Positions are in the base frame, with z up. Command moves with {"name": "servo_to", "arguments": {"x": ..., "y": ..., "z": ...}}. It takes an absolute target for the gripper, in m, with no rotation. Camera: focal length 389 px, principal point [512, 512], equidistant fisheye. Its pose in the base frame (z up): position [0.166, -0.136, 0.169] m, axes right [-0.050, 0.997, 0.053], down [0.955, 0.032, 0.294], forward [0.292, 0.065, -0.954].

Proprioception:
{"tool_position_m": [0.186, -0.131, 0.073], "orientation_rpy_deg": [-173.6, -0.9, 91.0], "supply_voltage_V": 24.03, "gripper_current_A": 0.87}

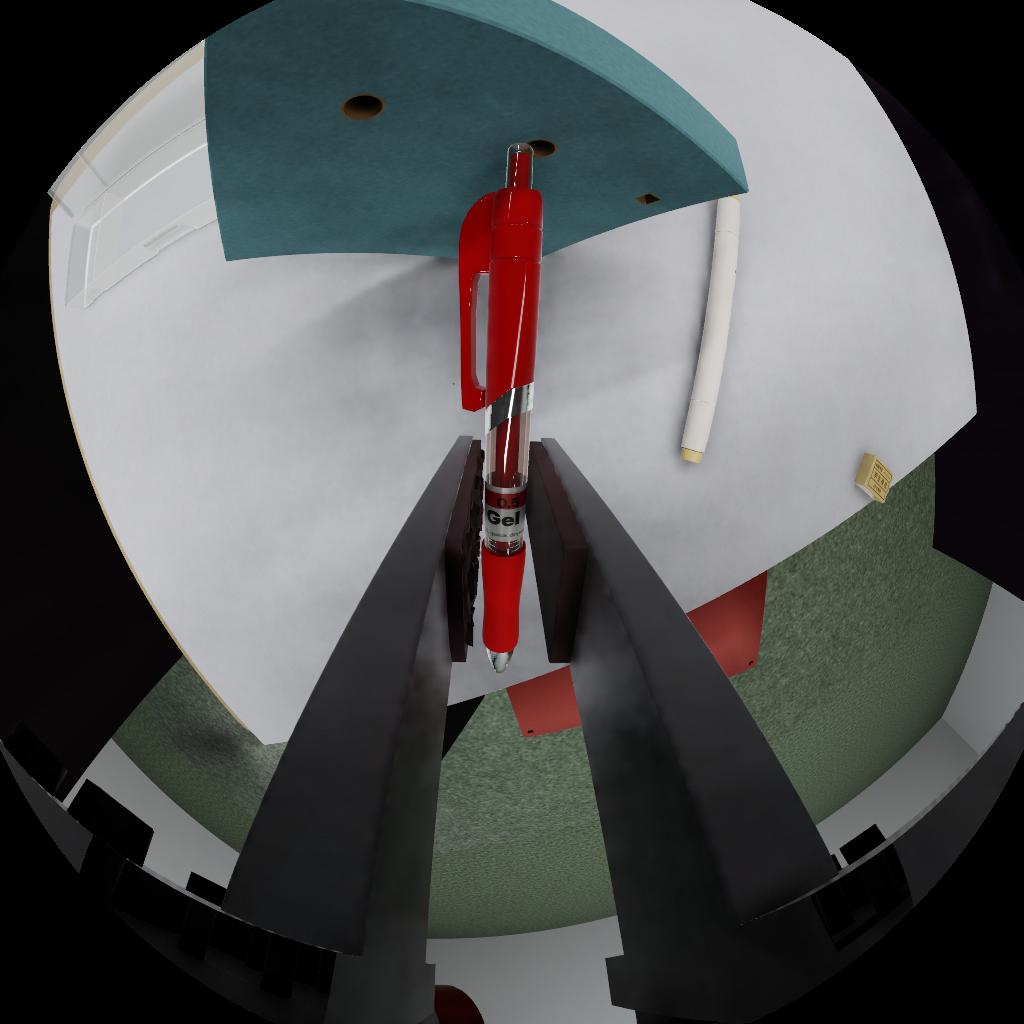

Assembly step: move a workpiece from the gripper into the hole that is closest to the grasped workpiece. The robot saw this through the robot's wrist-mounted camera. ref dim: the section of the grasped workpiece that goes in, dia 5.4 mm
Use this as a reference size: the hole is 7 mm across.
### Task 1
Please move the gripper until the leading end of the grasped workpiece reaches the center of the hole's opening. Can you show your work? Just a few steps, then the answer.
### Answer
Now at [0.186, -0.131, 0.073]
Move by [-0.002, 0.004, -0.003]
x: 0.186 - 0.002 = 0.184
y: -0.131 + 0.004 = -0.127
z: 0.073 - 0.003 = 0.070
Answer: {"name": "servo_to", "arguments": {"x": 0.184, "y": -0.127, "z": 0.070}}
